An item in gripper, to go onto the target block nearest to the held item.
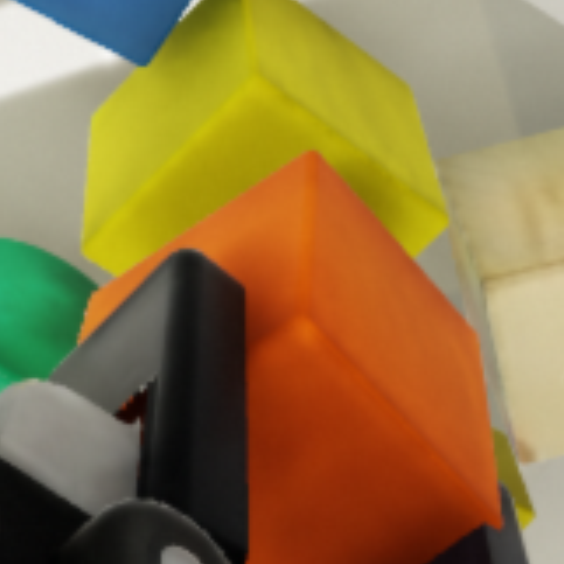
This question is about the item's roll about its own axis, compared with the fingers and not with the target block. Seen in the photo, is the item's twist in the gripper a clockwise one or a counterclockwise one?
It's a clockwise twist.
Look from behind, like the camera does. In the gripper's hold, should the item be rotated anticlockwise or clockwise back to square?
It should be rotated anticlockwise by 9 degrees.
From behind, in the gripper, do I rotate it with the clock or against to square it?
against
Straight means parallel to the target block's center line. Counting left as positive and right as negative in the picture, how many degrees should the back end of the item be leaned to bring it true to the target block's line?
-8°
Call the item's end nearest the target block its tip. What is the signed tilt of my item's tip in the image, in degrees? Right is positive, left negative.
8°
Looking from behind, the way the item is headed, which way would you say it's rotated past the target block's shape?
Clockwise.
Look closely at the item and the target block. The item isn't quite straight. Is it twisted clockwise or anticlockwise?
clockwise
